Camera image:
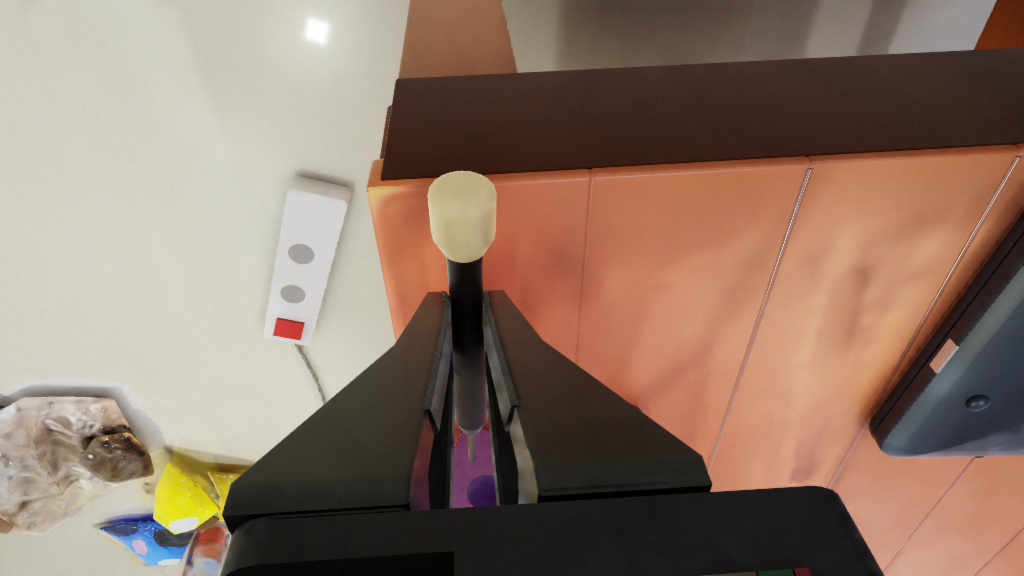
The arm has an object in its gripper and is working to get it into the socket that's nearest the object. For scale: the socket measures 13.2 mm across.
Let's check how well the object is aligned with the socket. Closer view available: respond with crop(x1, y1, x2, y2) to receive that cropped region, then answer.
crop(400, 380, 580, 560)
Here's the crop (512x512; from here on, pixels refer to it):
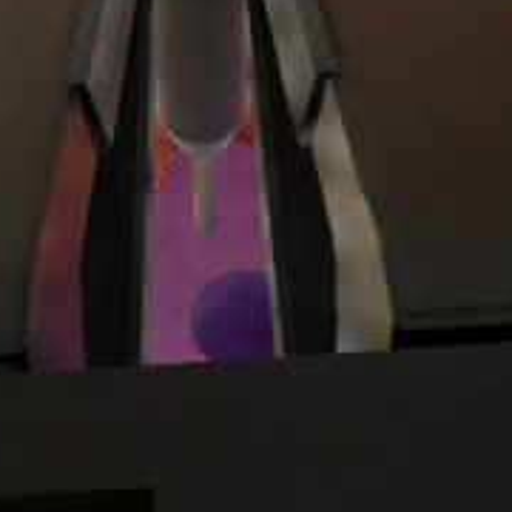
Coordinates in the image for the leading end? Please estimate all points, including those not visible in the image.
[207, 235]
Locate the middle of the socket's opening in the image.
[245, 319]
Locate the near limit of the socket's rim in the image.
[246, 371]
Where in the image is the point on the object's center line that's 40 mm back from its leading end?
[199, 43]
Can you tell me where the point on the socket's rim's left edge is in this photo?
[188, 321]
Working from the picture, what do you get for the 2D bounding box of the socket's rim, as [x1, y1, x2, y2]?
[188, 269, 302, 371]
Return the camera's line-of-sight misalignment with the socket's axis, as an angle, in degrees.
31 degrees
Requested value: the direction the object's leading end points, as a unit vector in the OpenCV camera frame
[-0.03, 0.66, 0.75]
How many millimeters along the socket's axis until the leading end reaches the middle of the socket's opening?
14 mm
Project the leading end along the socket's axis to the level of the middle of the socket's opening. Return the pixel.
[209, 305]
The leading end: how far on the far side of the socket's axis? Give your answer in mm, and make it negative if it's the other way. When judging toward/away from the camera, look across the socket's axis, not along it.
+2
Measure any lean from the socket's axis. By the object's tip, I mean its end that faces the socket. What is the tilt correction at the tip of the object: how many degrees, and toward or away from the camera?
8° toward the camera
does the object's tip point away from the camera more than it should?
yes
